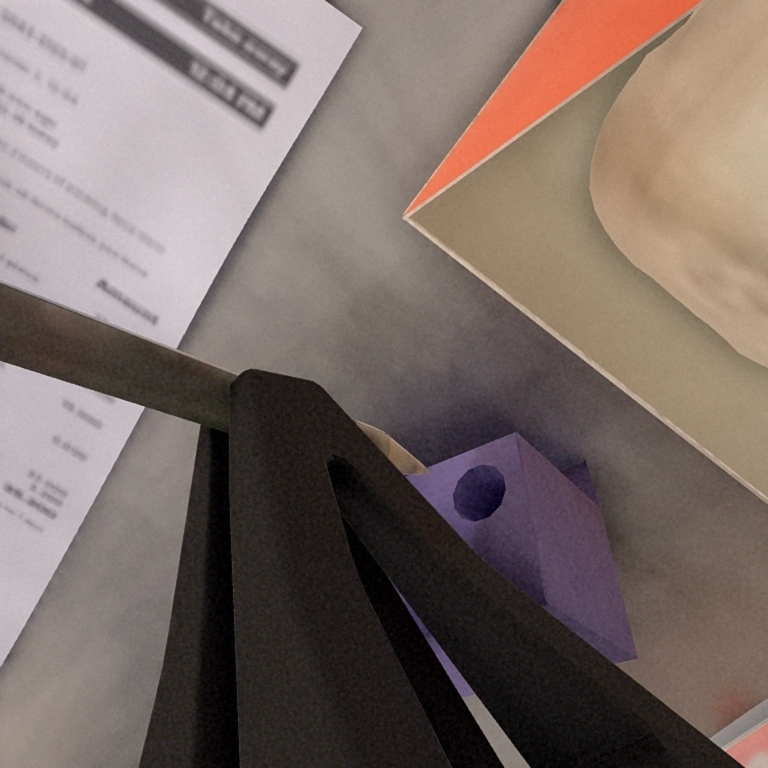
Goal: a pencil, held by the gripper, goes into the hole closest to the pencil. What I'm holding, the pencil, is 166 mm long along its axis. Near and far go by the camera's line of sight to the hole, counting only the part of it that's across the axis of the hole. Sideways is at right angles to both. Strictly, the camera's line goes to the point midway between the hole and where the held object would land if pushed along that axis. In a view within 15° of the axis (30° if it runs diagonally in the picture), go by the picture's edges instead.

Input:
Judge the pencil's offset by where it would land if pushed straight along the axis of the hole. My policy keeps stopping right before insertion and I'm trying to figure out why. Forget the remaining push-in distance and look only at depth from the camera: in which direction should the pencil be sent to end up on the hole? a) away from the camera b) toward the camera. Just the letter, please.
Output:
b

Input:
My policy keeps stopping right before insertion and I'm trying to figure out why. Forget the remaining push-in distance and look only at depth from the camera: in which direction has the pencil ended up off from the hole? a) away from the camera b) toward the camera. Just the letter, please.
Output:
a

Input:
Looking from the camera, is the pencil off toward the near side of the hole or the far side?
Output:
Far side

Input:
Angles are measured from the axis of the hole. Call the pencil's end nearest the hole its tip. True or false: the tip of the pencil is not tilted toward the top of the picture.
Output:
False
